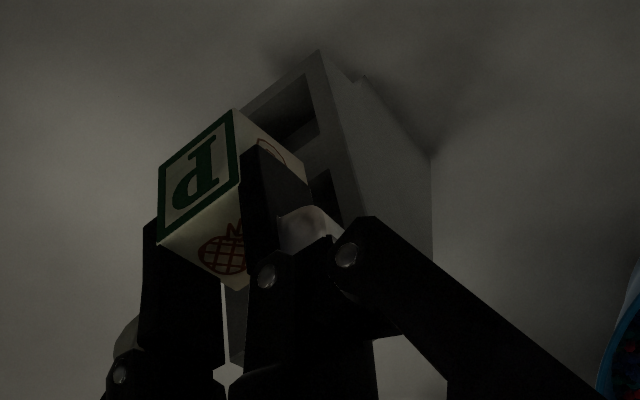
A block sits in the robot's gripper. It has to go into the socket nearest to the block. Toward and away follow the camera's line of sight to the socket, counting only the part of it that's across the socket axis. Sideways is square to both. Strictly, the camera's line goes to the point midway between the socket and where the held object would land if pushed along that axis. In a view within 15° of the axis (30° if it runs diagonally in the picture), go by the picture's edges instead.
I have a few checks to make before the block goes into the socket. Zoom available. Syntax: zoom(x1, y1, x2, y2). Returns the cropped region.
zoom(170, 130, 440, 400)
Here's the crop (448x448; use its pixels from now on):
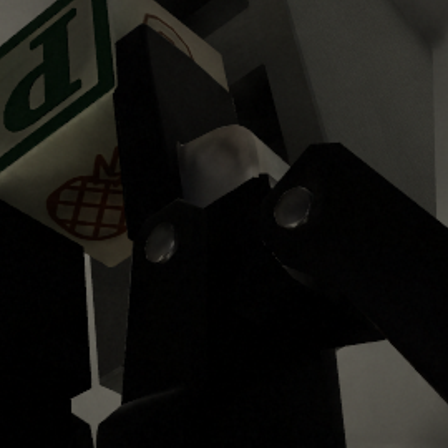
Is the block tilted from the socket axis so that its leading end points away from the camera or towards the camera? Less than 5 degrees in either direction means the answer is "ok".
ok
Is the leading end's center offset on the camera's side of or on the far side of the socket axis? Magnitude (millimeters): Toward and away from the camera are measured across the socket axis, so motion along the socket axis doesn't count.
3.3 mm to the far side
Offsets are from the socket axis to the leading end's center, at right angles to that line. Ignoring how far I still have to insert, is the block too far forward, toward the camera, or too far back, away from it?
It's too far back.
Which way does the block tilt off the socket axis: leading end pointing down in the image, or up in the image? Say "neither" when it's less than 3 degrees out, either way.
neither
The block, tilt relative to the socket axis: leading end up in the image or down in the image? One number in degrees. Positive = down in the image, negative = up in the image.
-1
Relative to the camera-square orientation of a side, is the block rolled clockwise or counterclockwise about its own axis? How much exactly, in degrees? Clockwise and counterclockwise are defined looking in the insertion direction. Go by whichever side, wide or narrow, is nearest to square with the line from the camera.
33 degrees clockwise
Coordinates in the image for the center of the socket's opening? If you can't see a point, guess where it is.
[203, 180]
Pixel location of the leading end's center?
[169, 160]
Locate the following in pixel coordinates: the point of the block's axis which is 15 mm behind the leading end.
[107, 117]
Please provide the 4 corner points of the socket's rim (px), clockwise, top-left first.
[124, 159], [263, 62], [300, 206], [140, 306]
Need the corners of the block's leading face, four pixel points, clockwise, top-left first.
[102, 142], [223, 54], [249, 180], [112, 270]
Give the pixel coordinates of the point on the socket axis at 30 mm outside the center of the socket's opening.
[79, 93]
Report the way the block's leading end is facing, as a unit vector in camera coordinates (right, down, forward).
[0.62, 0.48, 0.62]
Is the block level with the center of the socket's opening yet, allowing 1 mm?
No
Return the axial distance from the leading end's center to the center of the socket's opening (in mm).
6.1
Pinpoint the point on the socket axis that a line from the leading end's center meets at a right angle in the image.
[180, 164]
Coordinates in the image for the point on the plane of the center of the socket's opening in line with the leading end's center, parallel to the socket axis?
[192, 176]
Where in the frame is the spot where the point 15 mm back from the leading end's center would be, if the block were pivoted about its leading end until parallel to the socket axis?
[108, 117]
